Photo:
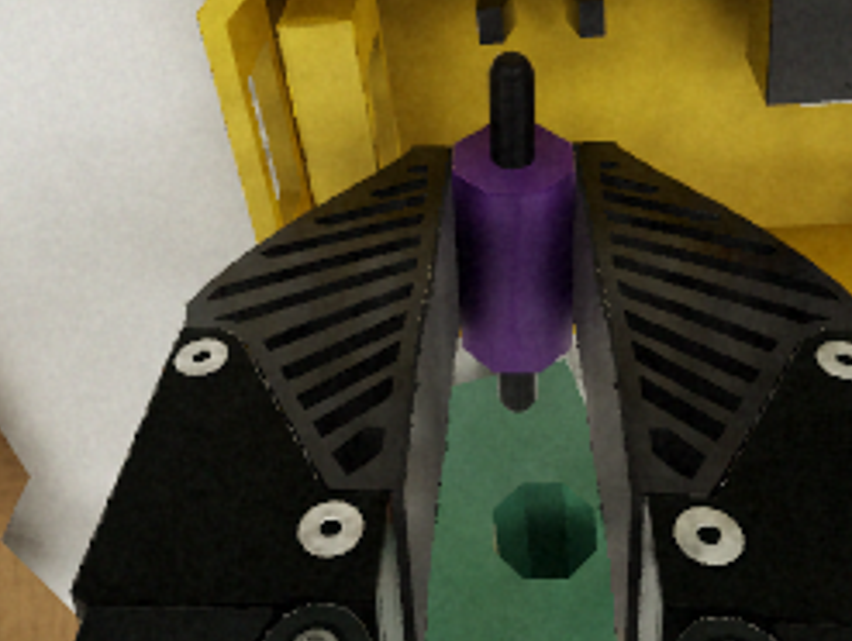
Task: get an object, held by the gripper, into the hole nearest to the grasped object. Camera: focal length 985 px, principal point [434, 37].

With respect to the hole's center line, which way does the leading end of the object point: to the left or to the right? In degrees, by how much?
3° left

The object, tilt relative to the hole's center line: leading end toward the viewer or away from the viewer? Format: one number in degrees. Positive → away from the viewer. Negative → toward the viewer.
-1

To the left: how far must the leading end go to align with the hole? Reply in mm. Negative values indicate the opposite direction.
-2.4

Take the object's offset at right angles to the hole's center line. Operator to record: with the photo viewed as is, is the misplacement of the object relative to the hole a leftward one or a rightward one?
Leftward

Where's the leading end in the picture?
[517, 402]

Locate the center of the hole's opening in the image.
[544, 528]

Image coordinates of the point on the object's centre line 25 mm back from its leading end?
[515, 281]

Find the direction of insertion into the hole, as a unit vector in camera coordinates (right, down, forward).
[0.11, 0.87, 0.49]

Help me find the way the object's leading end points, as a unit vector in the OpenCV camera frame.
[0.05, 0.88, 0.48]

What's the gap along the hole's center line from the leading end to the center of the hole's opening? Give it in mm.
32.1 mm

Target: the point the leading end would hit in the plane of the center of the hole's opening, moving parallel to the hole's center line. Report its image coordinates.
[530, 531]
